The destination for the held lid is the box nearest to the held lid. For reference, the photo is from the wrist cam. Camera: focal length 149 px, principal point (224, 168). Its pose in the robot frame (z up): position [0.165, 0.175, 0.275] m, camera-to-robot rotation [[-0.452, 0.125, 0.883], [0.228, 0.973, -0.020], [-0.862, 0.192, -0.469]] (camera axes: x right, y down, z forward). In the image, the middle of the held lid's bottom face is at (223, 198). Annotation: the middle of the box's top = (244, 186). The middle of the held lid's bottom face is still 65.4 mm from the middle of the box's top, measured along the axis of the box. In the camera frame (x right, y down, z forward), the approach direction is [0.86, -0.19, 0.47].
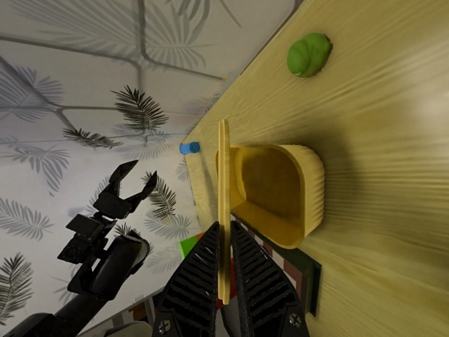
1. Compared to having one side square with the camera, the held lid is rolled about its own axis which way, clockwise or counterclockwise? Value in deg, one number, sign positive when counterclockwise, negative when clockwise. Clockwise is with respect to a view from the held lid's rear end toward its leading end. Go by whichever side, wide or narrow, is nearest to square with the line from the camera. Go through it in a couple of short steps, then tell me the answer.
Across its leading end, its midline runs from (223, 258) to (223, 144)
Square to the camera, that would run from (223, 259) to (223, 145)
So it's rolled about 2° clockwise
Answer: -2

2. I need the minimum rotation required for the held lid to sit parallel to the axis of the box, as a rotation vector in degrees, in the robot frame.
[-14, -25, 0]

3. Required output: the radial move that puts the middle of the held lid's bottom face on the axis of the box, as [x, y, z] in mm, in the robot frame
[34.1, -1.7, 0.0]

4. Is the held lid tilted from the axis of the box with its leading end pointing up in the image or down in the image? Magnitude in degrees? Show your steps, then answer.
Leading end at (223, 198)
10 mm back along its center line: (216, 198)
If it were straight, that would be at (217, 199)
The difference has a component of 2.0 px up in the image
At about 0.67 px/mm, that's 2.0 / 0.67 = 3.0 mm
Its rear end leans asin(3.0 / 10) = 17° that way, so its leading end points down in the image
Answer: 17° down

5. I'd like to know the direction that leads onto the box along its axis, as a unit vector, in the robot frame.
[0.00, 0.00, -1.00]

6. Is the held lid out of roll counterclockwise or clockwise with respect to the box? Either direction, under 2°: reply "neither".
Counterclockwise

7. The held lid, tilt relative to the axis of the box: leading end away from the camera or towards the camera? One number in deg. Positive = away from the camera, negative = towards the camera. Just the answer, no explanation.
-23

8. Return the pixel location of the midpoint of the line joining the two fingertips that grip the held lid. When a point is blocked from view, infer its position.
(225, 223)

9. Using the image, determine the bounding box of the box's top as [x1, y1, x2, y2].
[214, 144, 304, 247]

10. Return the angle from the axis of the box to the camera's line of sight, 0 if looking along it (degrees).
57

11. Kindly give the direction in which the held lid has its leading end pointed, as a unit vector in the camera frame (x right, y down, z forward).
[1.00, 0.01, 0.04]

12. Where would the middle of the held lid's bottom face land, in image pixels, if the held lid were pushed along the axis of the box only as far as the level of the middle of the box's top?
(255, 187)

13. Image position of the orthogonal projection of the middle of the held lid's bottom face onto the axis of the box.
(214, 196)
